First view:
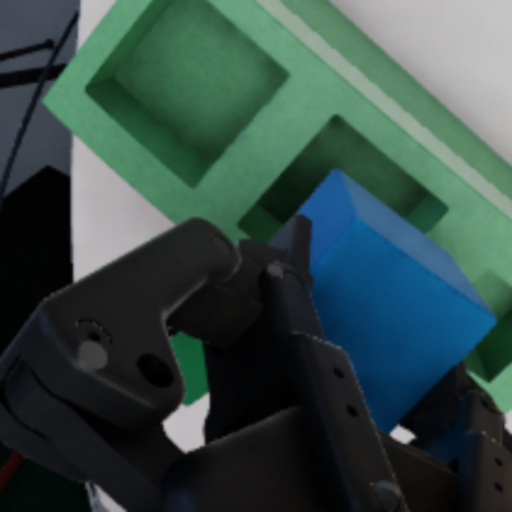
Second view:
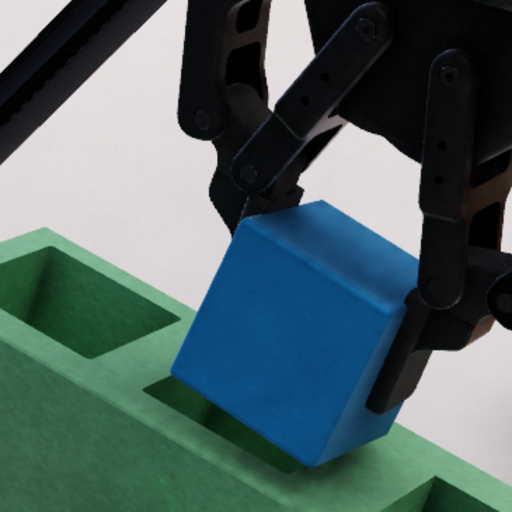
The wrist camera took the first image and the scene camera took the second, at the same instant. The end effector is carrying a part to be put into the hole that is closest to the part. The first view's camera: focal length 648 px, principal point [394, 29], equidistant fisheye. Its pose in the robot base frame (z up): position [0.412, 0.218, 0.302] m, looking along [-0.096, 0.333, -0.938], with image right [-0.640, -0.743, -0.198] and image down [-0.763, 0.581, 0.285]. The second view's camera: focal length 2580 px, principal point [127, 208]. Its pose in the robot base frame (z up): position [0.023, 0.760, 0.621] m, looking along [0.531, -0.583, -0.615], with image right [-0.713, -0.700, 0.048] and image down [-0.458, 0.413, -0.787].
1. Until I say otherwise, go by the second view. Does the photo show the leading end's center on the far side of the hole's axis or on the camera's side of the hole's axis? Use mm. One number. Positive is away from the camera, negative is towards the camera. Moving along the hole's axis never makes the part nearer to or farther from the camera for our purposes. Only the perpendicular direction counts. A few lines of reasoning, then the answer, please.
The second view: leading end at [278, 405], hole at [258, 408]
The first view: leading end at [343, 269], hole at [342, 218]
Let g be the gap along the axis, d the offset away from the second view's camera, and s the offset to the right in the second view
s ≈ 5.1 mm
In the second view it looks 2.5 mm out along the axis: 0.9 g + 0.43 d = 2.5
In the first view it looks 16.5 mm out along the axis: 0.36 g - 0.89 d + 0.27 s = 16.5
Solving: g = 9.1 mm, d = -13.3 mm
=> -13.3
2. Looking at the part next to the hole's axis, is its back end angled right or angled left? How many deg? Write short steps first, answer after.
Leading end at [278, 405]
30 mm back along its center line: [324, 313]
If it were straight, that would be at [312, 311]
The difference has a component of 12.2 px right
At about 3.7 px/mm, that's 12.2 / 3.7 = 3.3 mm
Its back end leans asin(3.3 / 30) = 6° that way, so its leading end points left
=> Right, 6°
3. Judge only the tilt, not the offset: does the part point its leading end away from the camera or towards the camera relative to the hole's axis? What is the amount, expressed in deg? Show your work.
Leading end at [278, 405]
30 mm back along its center line: [324, 313]
If it were straight, that would be at [312, 311]
The difference has a component of 2.9 px away from the camera
At about 1.46 px/mm, that's 2.9 / 1.46 = 2.0 mm
Its back end leans asin(2.0 / 30) = 4° that way, so its leading end points towards the camera
=> Towards, 4°
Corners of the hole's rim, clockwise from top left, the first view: [335, 112], [451, 208], [349, 313], [235, 225]
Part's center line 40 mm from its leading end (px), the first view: [361, 328]
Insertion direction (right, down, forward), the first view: [-0.06, -0.07, 1.00]
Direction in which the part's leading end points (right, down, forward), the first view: [-0.19, -0.05, 0.98]
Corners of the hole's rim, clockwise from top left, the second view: [140, 389], [231, 346], [373, 426], [288, 475]
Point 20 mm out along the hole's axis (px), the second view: [280, 346]
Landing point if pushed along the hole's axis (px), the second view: [268, 434]
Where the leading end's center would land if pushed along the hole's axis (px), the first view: [344, 257]
